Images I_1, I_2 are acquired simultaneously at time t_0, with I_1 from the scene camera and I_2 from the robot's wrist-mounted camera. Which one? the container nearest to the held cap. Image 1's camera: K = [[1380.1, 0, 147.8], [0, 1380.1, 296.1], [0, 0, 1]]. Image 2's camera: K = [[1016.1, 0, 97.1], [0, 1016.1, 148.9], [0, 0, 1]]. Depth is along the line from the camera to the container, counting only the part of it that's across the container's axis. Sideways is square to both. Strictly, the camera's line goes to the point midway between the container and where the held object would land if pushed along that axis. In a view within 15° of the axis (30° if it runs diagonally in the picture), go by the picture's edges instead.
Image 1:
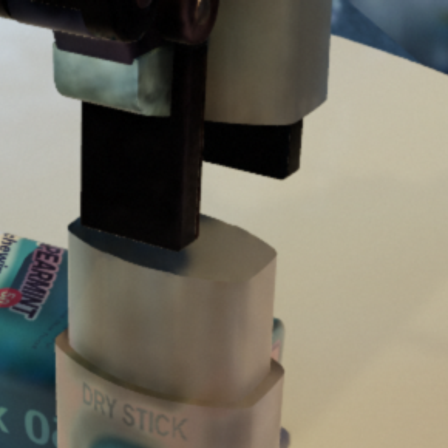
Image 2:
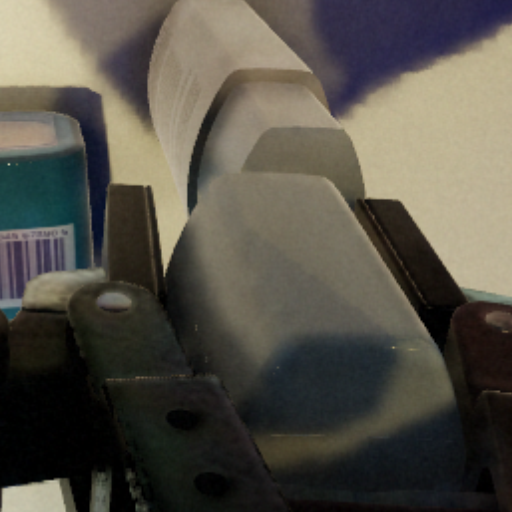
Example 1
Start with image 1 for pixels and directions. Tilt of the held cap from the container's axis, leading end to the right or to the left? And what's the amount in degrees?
right, 1°
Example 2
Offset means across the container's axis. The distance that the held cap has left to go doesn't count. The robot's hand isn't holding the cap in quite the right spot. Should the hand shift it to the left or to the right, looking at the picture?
It should shift it to the left.
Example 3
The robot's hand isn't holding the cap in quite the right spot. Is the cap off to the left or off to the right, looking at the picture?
It's off to the right.
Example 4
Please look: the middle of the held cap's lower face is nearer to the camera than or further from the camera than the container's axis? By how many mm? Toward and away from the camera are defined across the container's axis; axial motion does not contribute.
further, 10 mm
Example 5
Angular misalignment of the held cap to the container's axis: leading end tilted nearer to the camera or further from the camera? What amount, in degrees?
nearer, 1°
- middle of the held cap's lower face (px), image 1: (201, 89)
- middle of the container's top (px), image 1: (170, 238)
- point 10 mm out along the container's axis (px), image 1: (171, 190)
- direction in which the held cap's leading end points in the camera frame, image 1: [0.00, 0.87, 0.49]
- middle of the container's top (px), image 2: (293, 236)
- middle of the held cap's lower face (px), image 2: (255, 314)
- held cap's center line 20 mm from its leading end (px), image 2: (285, 394)
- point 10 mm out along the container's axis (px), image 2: (307, 263)
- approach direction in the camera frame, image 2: [-0.05, -0.34, 0.94]
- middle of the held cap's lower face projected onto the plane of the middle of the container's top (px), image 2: (226, 239)
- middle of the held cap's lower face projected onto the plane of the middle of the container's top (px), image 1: (197, 214)
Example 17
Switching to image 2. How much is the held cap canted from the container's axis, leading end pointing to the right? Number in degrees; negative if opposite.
1
